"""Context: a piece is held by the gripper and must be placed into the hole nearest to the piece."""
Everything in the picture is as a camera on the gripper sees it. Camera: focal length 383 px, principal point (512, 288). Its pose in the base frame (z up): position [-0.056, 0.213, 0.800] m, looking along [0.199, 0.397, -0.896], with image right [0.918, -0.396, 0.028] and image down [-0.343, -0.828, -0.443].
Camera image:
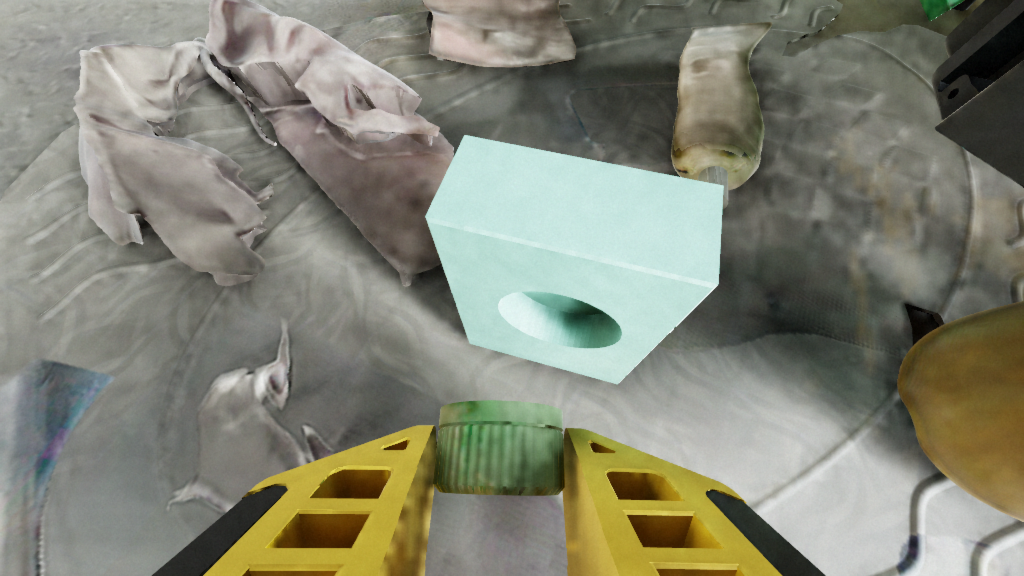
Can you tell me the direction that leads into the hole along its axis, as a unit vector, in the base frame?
[0.63, 0.77, 0.00]
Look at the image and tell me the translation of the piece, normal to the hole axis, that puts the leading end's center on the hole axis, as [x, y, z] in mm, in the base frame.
[5.7, -4.7, 7.7]
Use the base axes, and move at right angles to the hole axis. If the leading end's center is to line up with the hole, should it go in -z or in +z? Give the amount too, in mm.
7.7 mm +z
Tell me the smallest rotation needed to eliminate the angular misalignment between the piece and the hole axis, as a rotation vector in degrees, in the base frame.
[0, 0, -15]
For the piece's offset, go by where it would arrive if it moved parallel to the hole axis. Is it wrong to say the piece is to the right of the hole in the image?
Yes
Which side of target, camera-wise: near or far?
Far.
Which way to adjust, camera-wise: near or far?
Near.
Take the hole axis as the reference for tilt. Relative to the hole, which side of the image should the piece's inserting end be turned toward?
Right
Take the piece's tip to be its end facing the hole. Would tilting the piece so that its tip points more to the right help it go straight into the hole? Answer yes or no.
yes
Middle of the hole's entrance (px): (557, 323)
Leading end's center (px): (501, 411)
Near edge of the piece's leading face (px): (501, 400)
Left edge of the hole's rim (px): (498, 306)
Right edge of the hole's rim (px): (619, 340)
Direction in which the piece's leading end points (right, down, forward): [0.02, -0.89, 0.45]
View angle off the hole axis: 67°
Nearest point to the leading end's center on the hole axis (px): (534, 416)
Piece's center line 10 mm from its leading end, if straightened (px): (488, 455)
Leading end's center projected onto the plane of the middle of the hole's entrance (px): (526, 326)
